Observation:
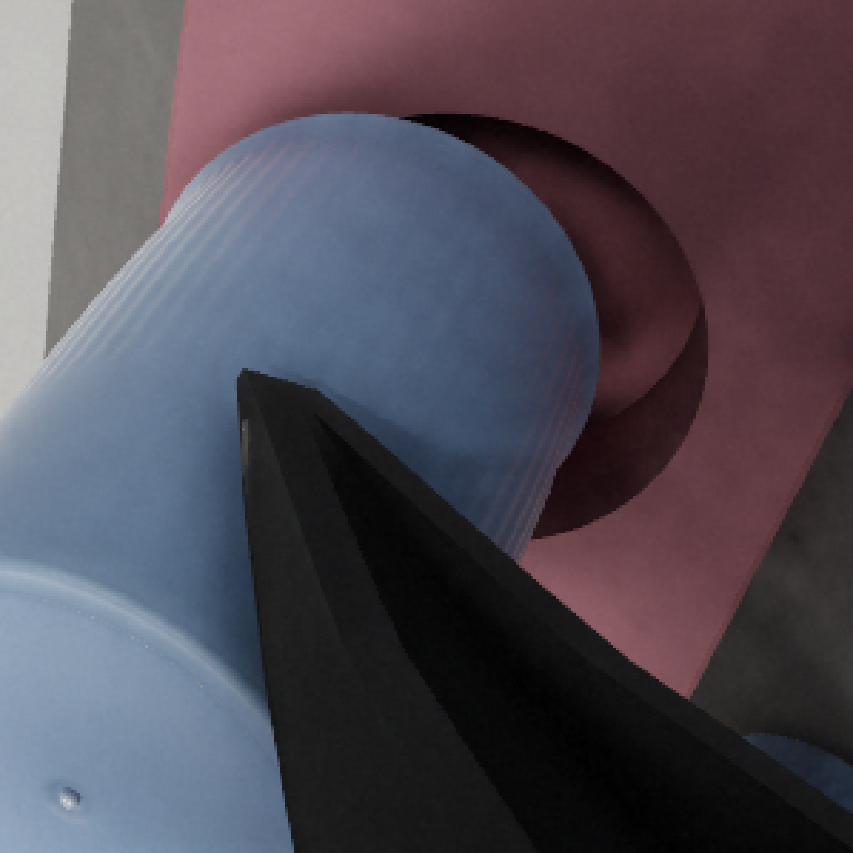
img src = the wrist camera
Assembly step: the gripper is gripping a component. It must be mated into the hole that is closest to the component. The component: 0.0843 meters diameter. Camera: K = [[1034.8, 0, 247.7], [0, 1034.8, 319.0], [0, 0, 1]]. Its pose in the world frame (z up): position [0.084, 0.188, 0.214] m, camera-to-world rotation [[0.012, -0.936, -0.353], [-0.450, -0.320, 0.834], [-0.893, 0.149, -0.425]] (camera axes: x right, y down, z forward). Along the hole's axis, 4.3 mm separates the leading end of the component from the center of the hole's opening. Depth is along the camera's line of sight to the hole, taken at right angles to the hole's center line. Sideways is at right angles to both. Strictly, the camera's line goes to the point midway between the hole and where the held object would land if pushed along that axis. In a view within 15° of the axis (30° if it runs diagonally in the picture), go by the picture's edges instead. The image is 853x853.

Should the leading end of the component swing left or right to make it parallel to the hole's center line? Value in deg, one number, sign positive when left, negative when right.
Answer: 0

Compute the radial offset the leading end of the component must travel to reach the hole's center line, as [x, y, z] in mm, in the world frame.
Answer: [-1.2, -11.8, -10.8]

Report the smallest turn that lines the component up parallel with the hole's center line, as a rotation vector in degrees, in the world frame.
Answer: [-1, 0, 0]

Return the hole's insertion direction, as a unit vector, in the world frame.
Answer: [0.09, 0.67, -0.74]

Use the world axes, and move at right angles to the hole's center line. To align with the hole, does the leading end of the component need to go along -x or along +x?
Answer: -x

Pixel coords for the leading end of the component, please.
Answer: [359, 338]

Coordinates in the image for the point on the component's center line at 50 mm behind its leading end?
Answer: [268, 484]

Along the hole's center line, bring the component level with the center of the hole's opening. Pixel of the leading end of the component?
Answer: [365, 328]

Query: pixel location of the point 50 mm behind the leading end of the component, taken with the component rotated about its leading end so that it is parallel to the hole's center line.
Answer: [265, 486]

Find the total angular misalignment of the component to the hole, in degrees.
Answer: 1°

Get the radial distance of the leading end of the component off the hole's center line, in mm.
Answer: 16 mm
